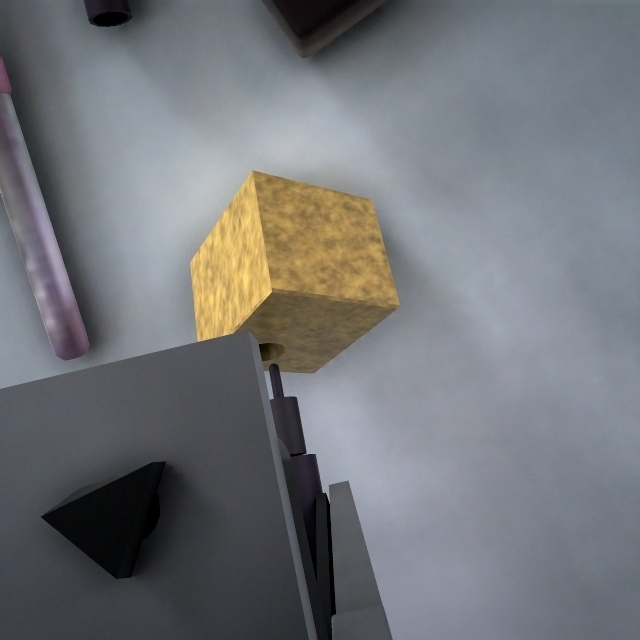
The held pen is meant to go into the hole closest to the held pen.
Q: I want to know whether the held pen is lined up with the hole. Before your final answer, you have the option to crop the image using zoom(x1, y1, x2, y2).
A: zoom(150, 280, 320, 450)
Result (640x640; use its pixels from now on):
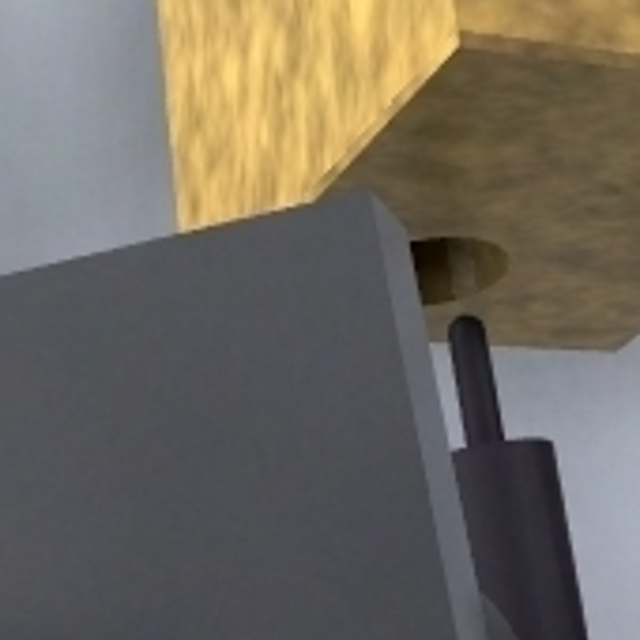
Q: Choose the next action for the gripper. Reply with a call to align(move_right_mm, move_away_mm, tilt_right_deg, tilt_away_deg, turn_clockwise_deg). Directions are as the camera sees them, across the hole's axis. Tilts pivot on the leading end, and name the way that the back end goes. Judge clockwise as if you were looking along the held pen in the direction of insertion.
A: align(-1.8, -0.1, -1, -9, 0)
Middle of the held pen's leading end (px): (463, 314)
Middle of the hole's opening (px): (426, 273)
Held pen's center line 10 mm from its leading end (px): (492, 485)
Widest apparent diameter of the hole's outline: 169 px
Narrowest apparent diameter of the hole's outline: 66 px
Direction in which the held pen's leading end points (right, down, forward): [-0.19, -0.94, 0.28]
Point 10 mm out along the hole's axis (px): (450, 435)
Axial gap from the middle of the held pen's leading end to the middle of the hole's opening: 3 mm
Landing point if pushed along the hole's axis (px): (456, 269)
